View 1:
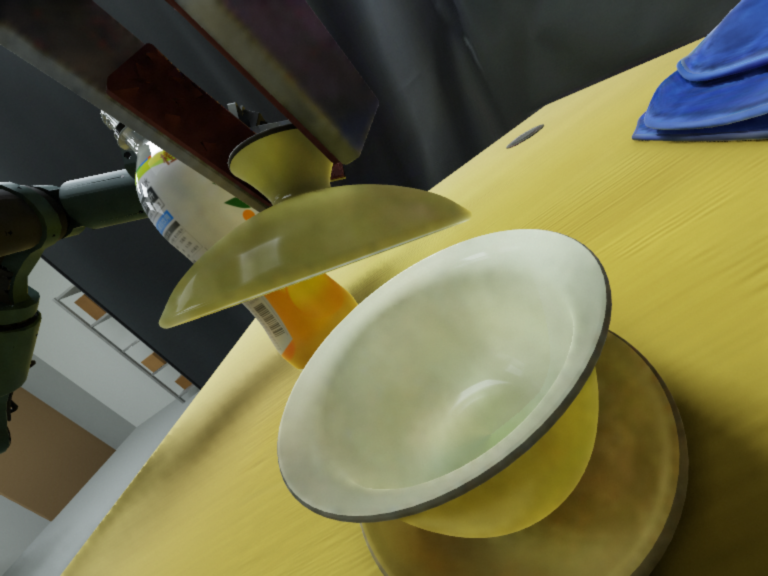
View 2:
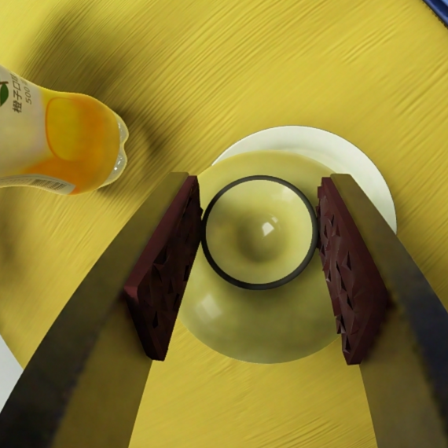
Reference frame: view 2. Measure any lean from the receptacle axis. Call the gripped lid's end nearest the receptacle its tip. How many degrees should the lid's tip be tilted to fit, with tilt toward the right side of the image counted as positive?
3°
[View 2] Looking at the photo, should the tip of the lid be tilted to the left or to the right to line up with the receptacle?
To the right.
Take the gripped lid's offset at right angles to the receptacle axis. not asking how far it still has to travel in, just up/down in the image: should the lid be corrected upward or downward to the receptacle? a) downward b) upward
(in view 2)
b
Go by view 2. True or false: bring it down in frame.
False
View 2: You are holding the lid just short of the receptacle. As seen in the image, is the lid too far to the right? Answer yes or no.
No
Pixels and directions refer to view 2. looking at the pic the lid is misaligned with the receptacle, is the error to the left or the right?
to the left
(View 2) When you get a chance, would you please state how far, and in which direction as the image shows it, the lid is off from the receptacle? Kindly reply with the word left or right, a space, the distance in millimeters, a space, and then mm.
left 8.2 mm
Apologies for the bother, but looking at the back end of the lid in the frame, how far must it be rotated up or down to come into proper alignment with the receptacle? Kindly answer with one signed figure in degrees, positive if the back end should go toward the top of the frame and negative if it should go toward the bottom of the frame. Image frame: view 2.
-21°
